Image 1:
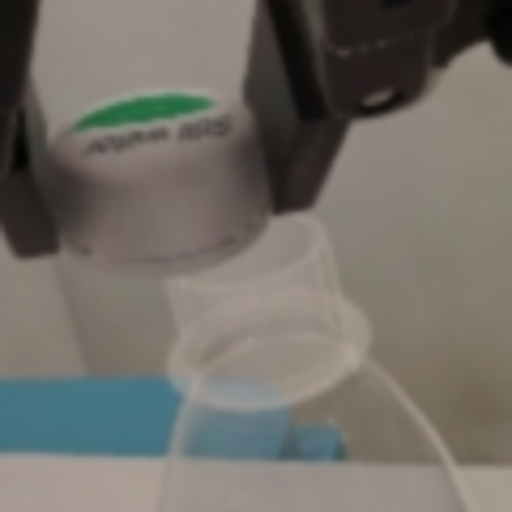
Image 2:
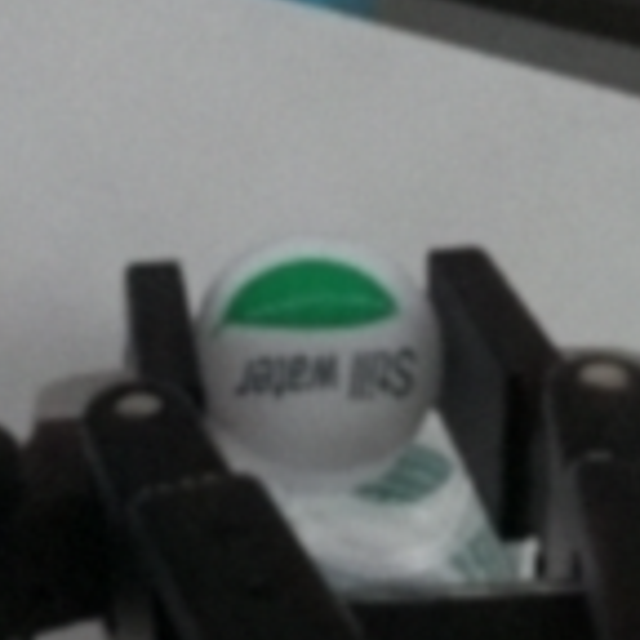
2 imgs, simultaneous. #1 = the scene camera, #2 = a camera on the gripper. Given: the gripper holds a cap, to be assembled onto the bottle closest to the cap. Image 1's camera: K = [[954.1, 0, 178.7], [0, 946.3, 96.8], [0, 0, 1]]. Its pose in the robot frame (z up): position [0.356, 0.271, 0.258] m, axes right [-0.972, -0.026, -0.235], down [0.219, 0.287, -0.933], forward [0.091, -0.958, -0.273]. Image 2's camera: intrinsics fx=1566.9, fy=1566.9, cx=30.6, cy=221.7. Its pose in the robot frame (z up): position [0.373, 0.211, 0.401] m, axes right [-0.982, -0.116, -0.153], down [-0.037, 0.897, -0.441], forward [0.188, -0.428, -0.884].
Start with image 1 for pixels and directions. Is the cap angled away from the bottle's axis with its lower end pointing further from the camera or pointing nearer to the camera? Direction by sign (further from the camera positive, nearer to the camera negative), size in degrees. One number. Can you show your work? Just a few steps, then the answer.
If it were straight, the cap would be seen about 67° from end-on
It's seen about 60° from end-on
Its top leans 67 - 60 = 7° nearer to the camera, so its lower end points further from the camera
Answer: 7

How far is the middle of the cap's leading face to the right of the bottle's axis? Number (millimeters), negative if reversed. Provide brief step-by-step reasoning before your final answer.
Lower end at (166, 220), bottle at (243, 247)
Gap along the axis ≈ 4.9 mm
Pushed straight on, it lands at (174, 248)
Its miss has a component of 67.1 px to the left
Scale that way ≈ 6.5 px/mm
Offset = 67.1 / 6.5 = 10.3 mm
Answer: -10.3

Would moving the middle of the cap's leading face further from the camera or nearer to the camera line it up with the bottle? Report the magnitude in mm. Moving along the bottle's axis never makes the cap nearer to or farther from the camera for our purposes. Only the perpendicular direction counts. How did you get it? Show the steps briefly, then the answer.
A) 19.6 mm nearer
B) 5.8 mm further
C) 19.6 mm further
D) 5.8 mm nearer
Image 1: lower end at (166, 220), bottle at (243, 247)
Image 2: lower end at (304, 376), bottle at (384, 426)
Let g be the gap along the axis, d the offset away from image 1's camera, and s the offset to the right in image 1
s ≈ -10.3 mm
In image 1 it looks 6.8 mm out along the axis: 0.9 g + 0.43 d + 0.02 s = 6.8
In image 2 it looks 4.8 mm out along the axis: 0.33 g + 0.92 d + 0.21 s = 4.8
Solving: g = 5.0 mm, d = 5.8 mm
Answer: D

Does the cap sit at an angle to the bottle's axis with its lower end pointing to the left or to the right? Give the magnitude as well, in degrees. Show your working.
Lower end at (166, 220)
10 mm back along its center line: (157, 163)
If it were straight, that would be at (150, 161)
The difference has a component of 6.6 px to the right
At about 6.59 px/mm, that's 6.6 / 6.59 = 1.0 mm
Its top leans asin(1.0 / 10) = 6° that way, so its lower end points to the left
Answer: Left, 6 degrees
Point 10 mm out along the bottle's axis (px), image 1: (228, 187)
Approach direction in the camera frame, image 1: [0.24, 0.93, 0.27]
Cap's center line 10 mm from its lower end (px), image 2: (312, 358)
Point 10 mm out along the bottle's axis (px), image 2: (388, 401)
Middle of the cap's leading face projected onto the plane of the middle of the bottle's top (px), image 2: (304, 389)
